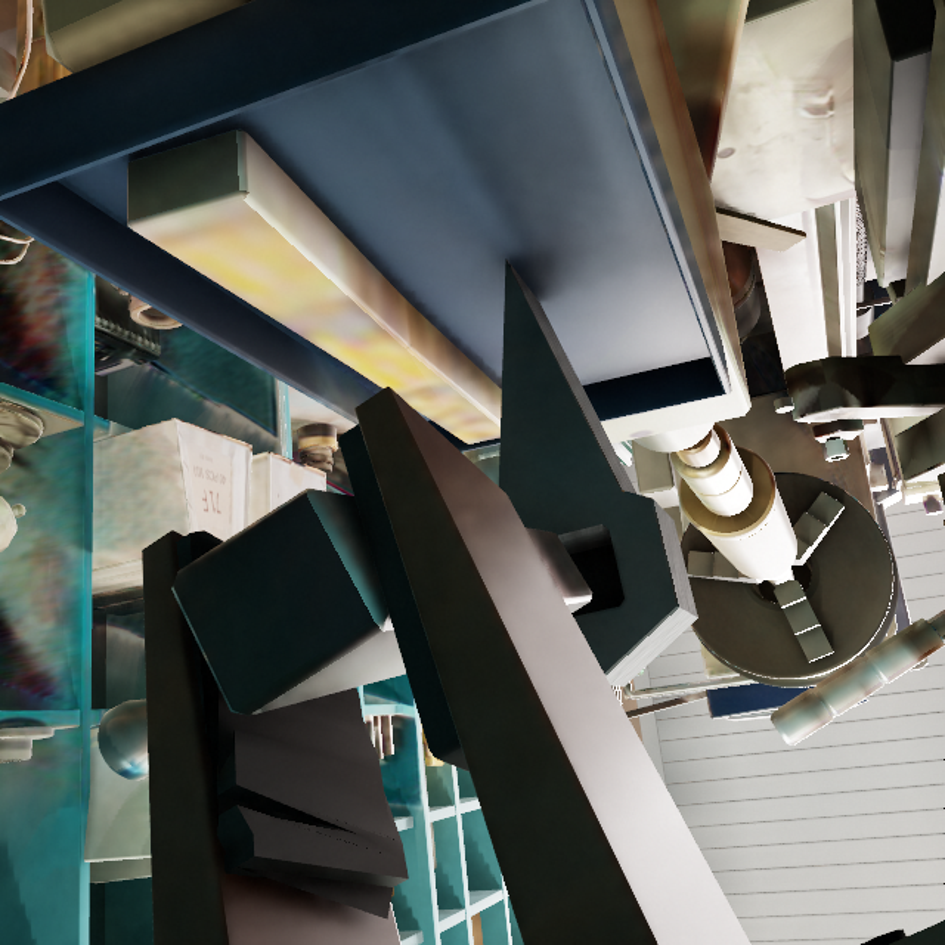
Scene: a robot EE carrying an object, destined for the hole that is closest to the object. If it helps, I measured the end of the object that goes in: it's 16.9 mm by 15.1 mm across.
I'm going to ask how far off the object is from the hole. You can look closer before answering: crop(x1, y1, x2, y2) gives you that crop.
crop(390, 430, 640, 680)
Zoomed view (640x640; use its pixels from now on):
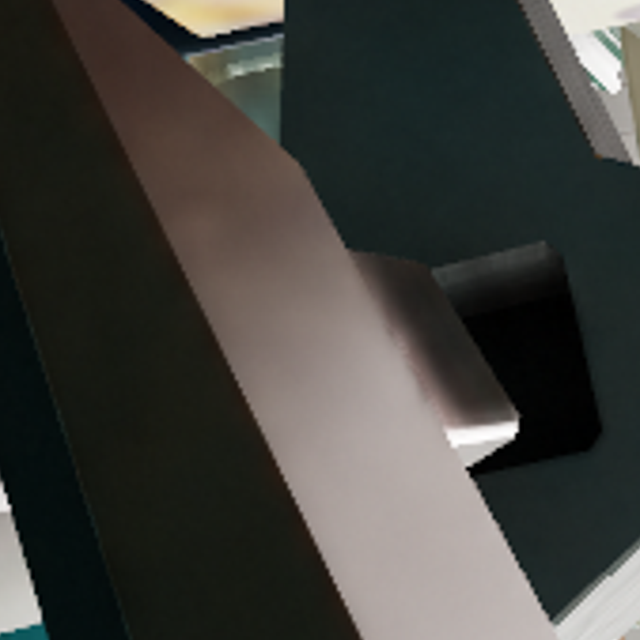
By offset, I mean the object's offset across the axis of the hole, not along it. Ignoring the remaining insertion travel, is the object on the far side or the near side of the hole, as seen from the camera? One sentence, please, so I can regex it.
It is on the far side.
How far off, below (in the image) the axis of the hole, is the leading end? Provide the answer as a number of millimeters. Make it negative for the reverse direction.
4.6
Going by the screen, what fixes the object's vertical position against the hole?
Bring it higher
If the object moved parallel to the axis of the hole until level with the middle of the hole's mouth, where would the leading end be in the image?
[410, 410]
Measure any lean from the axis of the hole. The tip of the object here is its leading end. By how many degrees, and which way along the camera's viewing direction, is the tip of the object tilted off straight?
5° away from the camera
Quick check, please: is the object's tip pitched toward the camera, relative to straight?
No
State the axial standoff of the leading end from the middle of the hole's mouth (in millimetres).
7.5 mm
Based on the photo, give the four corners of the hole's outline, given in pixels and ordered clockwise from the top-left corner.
[336, 293], [558, 237], [606, 446], [376, 498]
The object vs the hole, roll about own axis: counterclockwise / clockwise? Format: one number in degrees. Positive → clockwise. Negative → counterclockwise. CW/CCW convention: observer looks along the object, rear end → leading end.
-18
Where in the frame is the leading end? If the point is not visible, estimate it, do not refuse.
[381, 399]
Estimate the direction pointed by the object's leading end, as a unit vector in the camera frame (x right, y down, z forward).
[0.31, 0.10, 0.95]
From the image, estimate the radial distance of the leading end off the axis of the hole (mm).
5.5 mm
